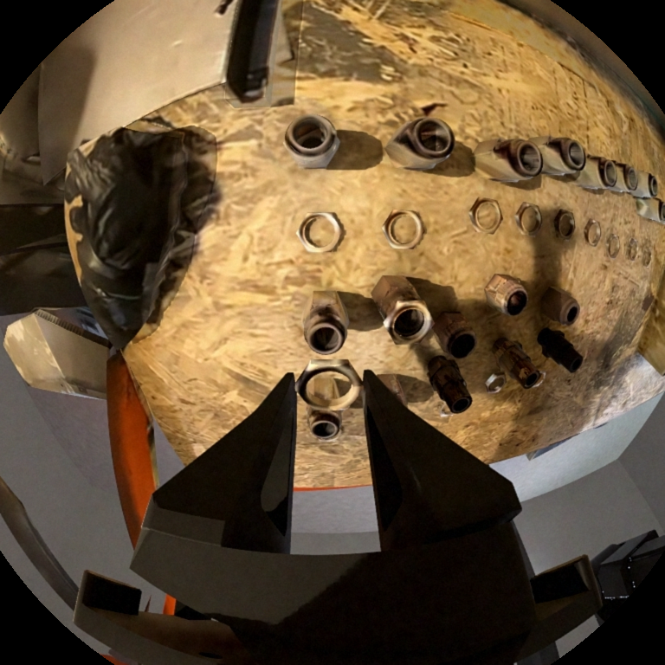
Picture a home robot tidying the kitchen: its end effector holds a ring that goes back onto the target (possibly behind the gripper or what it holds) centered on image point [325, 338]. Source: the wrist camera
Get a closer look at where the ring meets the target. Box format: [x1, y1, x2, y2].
[240, 280, 400, 440]
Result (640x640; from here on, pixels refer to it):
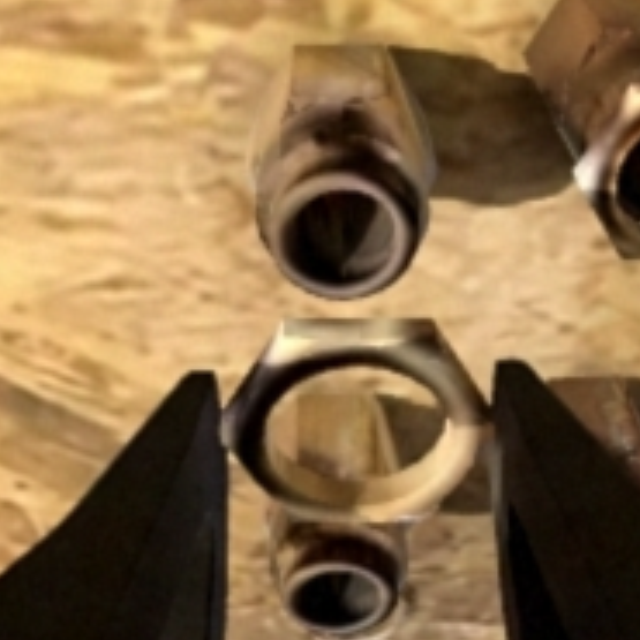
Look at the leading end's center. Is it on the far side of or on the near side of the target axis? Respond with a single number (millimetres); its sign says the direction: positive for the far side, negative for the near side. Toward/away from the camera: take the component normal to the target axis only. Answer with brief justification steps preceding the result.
Leading end at (357, 415), target at (343, 236)
Gap along the axis ≈ 41.7 mm
Pushed straight on, it lands at (347, 224)
Its miss has a component of 11.8 px to the near side
Scale that way ≈ 6.34 px/mm
Offset = 11.8 / 6.34 = 1.9 mm
=> -1.9
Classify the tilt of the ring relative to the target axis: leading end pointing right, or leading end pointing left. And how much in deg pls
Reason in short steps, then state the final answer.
Leading end at (357, 415)
10 mm back along its center line: (359, 481)
If it were straight, that would be at (360, 479)
The difference has a component of 1.6 px left
At about 10.24 px/mm, that's 1.6 / 10.24 = 0.2 mm
Its rear end leans asin(0.2 / 10) = 1° that way, so its leading end points right
=> Right, 1°
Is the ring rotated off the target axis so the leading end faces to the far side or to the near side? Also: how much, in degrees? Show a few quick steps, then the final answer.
If it were straight, the ring would be seen about 39° from end-on
It's seen about 41° from end-on
Its rear end leans 41 - 39 = 2° to the far side, so its leading end points to the near side
=> Near side, 2°
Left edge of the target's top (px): (266, 239)
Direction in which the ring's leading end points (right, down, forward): [-0.03, -0.50, 0.87]
